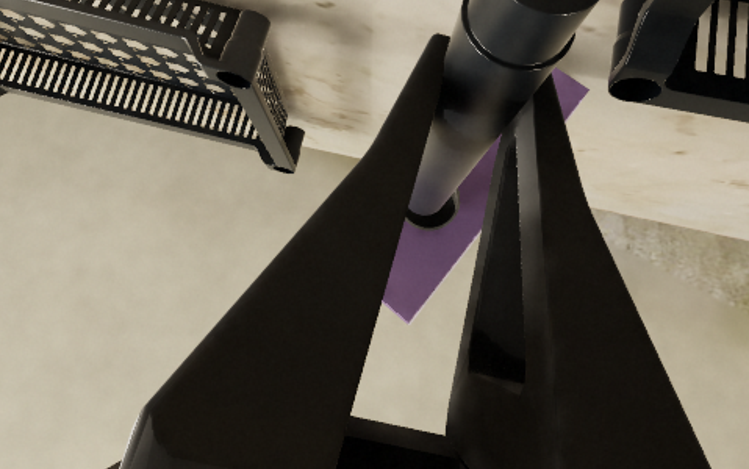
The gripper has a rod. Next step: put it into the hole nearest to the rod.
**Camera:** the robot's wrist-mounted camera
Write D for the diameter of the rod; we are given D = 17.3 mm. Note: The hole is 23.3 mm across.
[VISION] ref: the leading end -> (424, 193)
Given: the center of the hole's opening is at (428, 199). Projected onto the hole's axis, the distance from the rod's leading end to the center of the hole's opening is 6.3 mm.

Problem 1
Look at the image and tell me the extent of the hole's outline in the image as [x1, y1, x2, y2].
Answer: [400, 172, 457, 227]
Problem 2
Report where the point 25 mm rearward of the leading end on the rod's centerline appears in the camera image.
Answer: (432, 178)
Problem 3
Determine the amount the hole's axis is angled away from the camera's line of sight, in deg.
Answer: 14
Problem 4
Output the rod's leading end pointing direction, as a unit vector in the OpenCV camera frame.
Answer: [-0.11, 0.26, 0.96]
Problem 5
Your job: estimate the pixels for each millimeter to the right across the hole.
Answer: 2.5
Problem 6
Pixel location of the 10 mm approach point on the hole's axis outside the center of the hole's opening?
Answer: (429, 193)
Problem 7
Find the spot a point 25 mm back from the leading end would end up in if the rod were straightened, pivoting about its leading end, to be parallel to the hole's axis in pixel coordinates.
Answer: (424, 174)
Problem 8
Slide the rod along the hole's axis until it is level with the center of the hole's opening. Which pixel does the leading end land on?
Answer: (424, 197)
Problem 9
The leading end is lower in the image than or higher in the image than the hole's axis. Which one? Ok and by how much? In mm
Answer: 1 mm higher
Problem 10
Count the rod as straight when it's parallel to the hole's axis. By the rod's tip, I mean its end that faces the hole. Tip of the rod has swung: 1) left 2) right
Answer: 1
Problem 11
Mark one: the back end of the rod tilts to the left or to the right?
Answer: right
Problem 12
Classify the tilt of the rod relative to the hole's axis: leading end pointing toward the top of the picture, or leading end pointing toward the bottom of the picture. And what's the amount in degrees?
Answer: 3° up
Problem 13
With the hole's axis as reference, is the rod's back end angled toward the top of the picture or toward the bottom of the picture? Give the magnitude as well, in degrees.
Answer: 3° down
